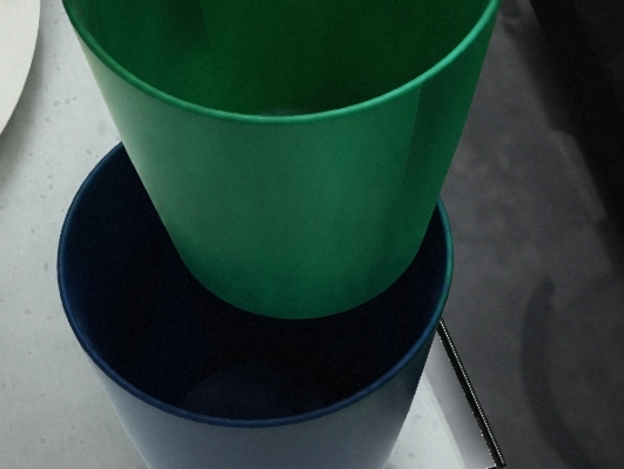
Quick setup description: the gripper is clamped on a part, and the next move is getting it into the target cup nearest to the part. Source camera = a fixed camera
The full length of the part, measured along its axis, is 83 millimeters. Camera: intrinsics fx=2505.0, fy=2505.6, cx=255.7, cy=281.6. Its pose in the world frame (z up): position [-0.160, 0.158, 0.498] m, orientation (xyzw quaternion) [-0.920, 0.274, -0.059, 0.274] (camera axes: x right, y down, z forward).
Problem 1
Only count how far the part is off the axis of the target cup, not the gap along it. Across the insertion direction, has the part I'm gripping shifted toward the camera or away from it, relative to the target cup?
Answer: It has shifted away from the camera.

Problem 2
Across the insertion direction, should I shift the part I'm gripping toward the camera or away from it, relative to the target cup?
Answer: I should shift it toward the camera.

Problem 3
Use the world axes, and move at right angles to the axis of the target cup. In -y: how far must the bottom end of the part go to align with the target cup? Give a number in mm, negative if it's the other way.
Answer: 1.8

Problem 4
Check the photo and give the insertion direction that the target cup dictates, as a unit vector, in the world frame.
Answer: [0.00, 0.00, -1.00]

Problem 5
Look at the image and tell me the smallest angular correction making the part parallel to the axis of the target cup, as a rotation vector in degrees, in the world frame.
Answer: [0, 0, 0]

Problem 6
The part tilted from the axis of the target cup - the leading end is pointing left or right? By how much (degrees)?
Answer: Right, 0.3 deg
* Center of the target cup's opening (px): [254, 252]
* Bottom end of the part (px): [298, 211]
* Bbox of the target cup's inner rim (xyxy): [64, 98, 445, 419]
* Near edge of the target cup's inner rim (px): [264, 419]
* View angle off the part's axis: 34.5 deg
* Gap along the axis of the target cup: 2.6 mm
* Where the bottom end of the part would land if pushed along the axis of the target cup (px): [299, 218]
